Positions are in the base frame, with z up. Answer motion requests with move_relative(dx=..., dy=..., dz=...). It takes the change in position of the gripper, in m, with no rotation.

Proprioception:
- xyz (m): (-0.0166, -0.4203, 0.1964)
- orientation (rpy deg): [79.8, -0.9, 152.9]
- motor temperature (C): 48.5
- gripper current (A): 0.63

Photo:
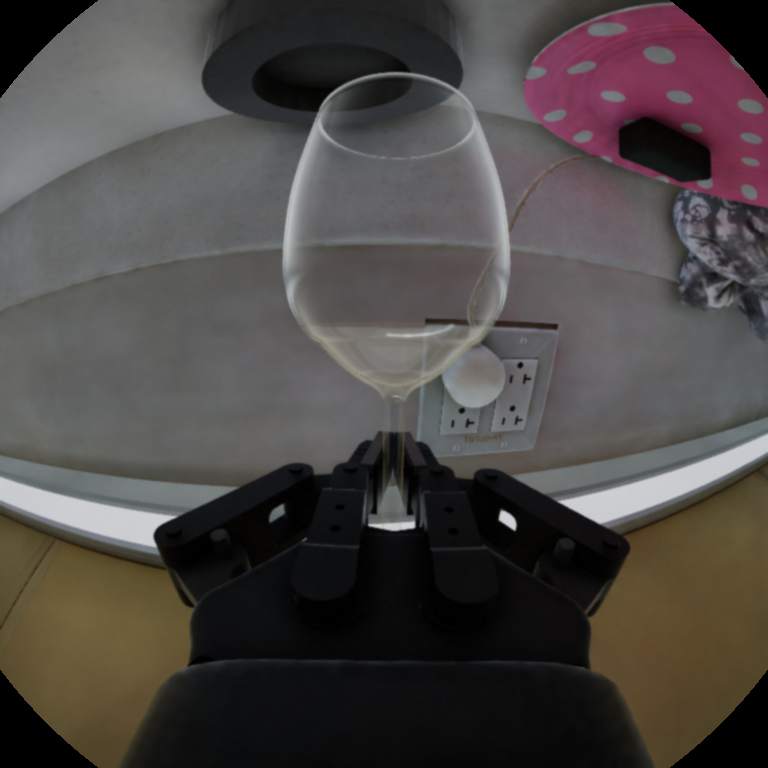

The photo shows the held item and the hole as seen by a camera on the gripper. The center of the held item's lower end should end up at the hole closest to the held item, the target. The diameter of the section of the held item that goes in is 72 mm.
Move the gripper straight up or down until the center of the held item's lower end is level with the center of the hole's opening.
move_relative(dx=0.0000, dy=0.0000, dz=-0.0264)
